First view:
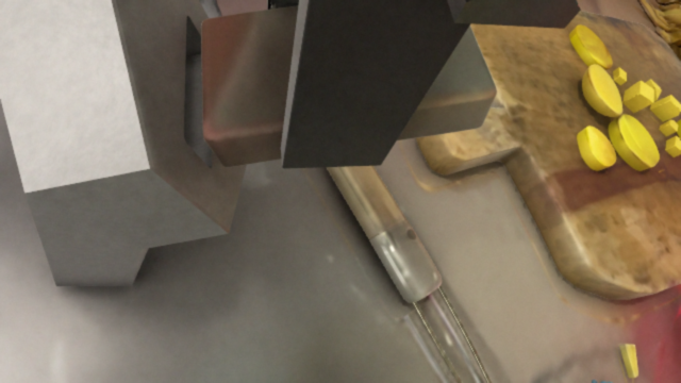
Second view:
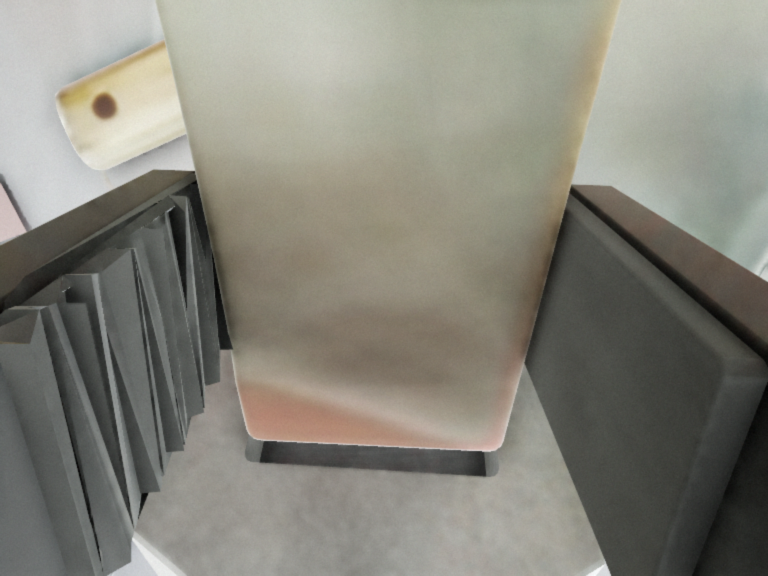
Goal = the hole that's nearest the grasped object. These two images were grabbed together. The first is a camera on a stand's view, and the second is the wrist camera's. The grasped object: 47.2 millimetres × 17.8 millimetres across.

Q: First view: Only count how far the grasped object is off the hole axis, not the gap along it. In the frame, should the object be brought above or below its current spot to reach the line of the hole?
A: Above
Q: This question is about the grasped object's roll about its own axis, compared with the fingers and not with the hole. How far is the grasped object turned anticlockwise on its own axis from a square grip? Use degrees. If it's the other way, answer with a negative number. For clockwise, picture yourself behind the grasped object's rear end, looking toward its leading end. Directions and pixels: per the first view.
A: -1.6
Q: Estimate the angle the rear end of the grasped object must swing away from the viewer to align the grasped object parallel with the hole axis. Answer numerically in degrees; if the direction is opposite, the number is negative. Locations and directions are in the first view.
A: -3.2
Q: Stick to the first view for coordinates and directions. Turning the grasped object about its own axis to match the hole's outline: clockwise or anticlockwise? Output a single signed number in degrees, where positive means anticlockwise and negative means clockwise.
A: -0.2
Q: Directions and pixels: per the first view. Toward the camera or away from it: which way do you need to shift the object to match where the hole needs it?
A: Toward
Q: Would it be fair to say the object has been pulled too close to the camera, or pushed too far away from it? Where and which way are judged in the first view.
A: pushed
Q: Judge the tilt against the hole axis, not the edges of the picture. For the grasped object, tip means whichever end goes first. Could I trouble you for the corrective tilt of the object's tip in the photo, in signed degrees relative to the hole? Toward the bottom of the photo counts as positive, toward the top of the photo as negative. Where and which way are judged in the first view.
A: +2.6°
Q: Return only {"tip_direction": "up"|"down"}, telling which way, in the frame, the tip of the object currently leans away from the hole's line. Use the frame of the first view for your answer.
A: {"tip_direction": "up"}
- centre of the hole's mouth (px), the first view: (199, 90)
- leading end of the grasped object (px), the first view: (209, 92)
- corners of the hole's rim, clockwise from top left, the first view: (186, 12), (211, 53), (212, 170), (183, 139)
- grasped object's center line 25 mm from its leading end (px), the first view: (287, 80)
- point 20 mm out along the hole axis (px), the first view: (261, 77)
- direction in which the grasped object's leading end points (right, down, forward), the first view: [-0.99, 0.15, 0.00]
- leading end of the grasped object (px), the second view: (374, 411)
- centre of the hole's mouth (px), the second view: (373, 425)
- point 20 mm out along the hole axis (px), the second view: (373, 361)
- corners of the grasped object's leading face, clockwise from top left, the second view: (267, 371), (488, 383), (498, 457), (246, 443)
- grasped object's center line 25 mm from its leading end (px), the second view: (376, 316)
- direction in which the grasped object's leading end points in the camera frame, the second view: [-0.02, 0.78, 0.63]
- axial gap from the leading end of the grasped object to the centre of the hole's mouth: 2.6 mm
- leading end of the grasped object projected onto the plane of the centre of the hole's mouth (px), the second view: (374, 418)
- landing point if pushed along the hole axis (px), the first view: (201, 93)
